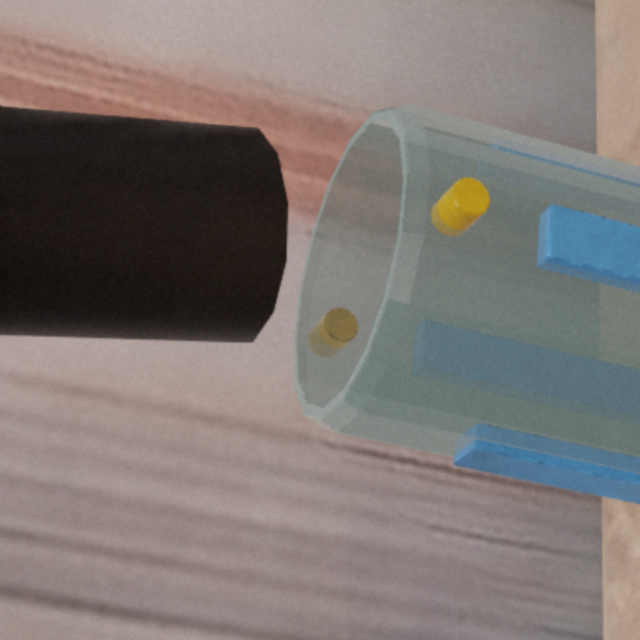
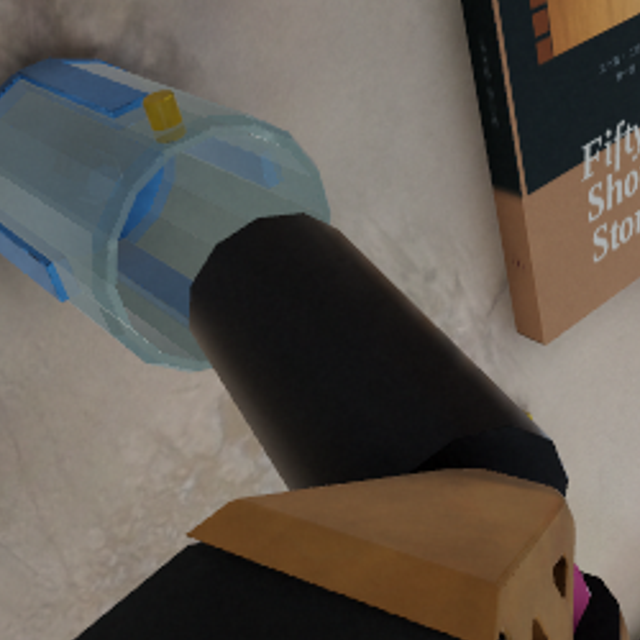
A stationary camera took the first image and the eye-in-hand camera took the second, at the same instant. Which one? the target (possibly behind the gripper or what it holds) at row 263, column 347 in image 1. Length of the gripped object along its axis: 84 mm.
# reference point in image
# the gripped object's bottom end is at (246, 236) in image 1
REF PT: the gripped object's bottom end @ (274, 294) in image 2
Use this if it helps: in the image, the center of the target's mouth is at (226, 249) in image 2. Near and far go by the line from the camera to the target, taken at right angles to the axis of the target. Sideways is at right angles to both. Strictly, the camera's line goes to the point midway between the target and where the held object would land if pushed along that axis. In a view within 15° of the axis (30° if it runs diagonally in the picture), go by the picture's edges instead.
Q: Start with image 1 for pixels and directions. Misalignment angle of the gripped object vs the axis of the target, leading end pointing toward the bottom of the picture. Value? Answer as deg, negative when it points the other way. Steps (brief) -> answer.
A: Leading end at (246, 236)
30 mm back along its center line: (50, 225)
If it were straight, that would be at (48, 188)
The difference has a component of 34.9 px toward the bottom of the picture
At about 6.92 px/mm, that's 34.9 / 6.92 = 5.0 mm
Its tail end leans asin(5.0 / 30) = 10° that way, so its leading end points toward the top of the picture
Answer: -10

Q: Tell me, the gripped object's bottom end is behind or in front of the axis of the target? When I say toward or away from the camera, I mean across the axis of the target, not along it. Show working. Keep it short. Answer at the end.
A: Image 1: leading end at (246, 236), target at (347, 263)
Image 2: leading end at (274, 294), target at (226, 249)
Let g be the gap along the axis, d the offset away from image 1's camera, and s the offset downward in image 1
s ≈ -0.3 mm
In image 1 it looks 15.6 mm out along the axis: 0.96 g + 0.27 d = 15.6
In image 2 it looks 3.0 mm across the axis (down is positive): -0.88 d + 0.47 s = 3.0
Solving: g = 17.3 mm, d = -3.6 mm
Answer: in front

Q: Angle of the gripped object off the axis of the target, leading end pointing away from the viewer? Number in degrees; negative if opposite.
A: 9
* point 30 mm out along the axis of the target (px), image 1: (159, 217)
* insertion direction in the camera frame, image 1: [0.90, 0.22, 0.37]
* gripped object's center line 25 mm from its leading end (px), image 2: (330, 364)
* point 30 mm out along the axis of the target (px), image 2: (314, 297)
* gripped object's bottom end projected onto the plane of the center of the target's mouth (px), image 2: (226, 266)
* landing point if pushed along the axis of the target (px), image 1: (354, 262)

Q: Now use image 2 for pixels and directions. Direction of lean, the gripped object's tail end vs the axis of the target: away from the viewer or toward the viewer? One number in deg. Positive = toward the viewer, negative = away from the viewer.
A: 4

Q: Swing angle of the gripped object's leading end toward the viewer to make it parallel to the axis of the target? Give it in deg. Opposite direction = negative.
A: 4

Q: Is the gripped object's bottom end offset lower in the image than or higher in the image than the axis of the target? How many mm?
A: lower, 3.0 mm

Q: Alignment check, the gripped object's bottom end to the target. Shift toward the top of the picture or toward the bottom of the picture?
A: up

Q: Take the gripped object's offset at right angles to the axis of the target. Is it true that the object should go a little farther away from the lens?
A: No

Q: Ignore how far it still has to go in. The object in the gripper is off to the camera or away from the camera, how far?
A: Away from the camera, 2.0 mm.
